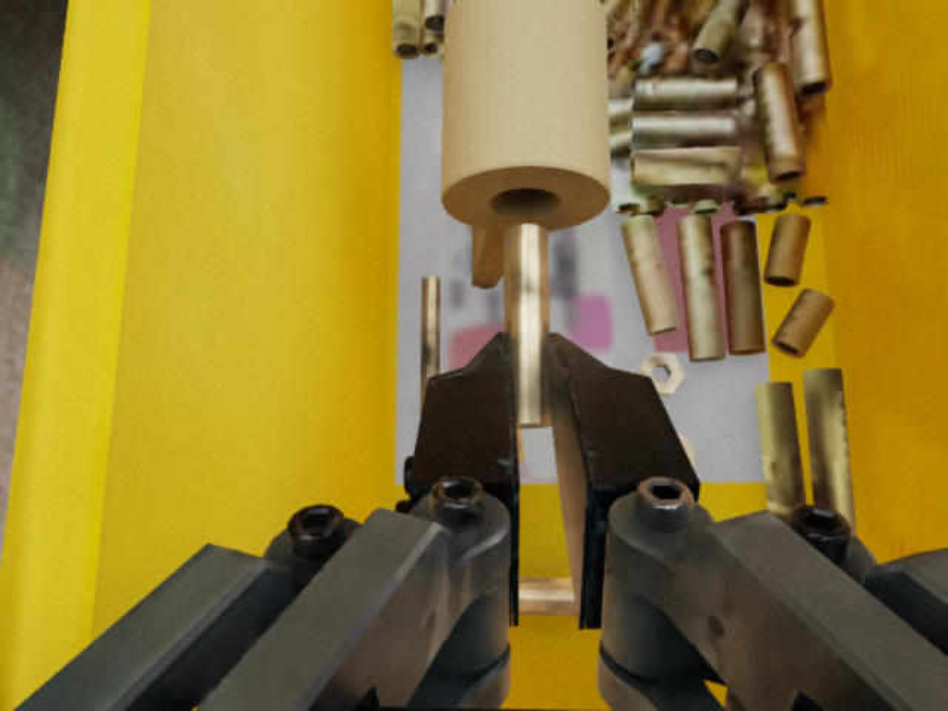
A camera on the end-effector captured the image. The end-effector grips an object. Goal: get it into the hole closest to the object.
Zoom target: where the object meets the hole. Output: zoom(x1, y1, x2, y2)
zoom(390, 150, 680, 440)
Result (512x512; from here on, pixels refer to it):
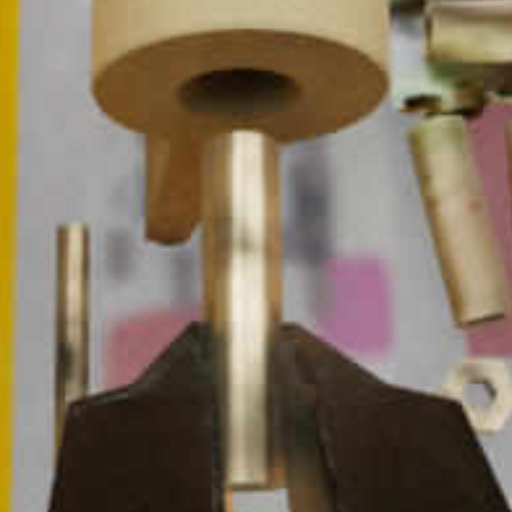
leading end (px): (239,146)
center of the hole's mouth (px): (239,95)
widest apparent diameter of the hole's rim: 129 px
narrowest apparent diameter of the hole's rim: 51 px
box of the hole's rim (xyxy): [175, 68, 303, 119]
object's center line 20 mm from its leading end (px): (242,325)
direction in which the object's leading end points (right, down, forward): [0.00, -0.98, 0.21]
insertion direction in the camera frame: [0.01, -0.98, 0.19]
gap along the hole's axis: 3.0 mm
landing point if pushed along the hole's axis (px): (239,120)
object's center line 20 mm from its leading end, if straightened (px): (240,326)
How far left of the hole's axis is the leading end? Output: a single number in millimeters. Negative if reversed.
0.0
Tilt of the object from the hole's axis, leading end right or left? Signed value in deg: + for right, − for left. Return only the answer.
-1
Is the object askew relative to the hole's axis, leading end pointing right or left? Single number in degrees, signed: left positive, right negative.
1
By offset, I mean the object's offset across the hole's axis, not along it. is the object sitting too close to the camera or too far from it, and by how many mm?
too far from the camera, 7.0 mm
